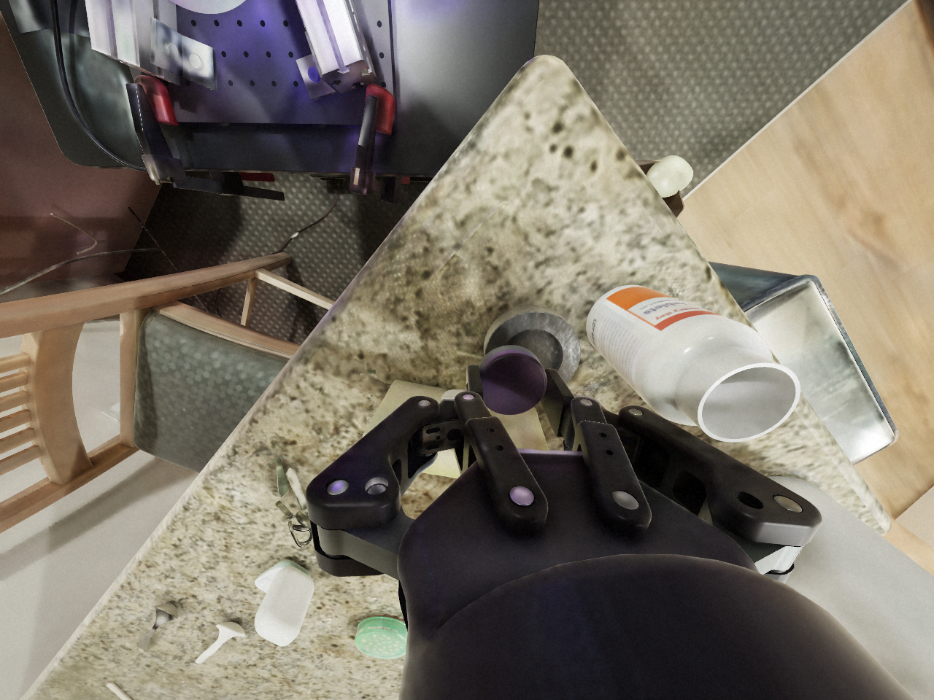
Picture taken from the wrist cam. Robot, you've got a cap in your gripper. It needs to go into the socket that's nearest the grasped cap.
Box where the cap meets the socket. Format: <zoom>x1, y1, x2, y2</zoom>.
<zoom>410, 250, 600, 440</zoom>
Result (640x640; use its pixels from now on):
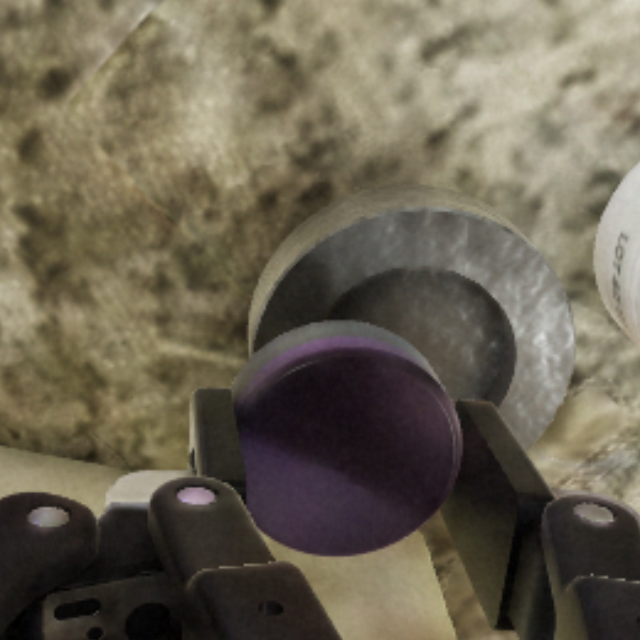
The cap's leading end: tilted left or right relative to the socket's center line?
Left
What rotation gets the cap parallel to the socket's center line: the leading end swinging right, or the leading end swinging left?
Right
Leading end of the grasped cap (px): (332, 422)
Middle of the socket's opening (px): (411, 364)
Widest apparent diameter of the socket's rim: 210 px
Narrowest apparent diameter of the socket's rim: 185 px
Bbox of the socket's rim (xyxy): [307, 266, 516, 453]
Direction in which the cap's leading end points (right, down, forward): [-0.03, -0.38, 0.93]
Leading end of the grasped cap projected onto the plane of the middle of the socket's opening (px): (320, 363)
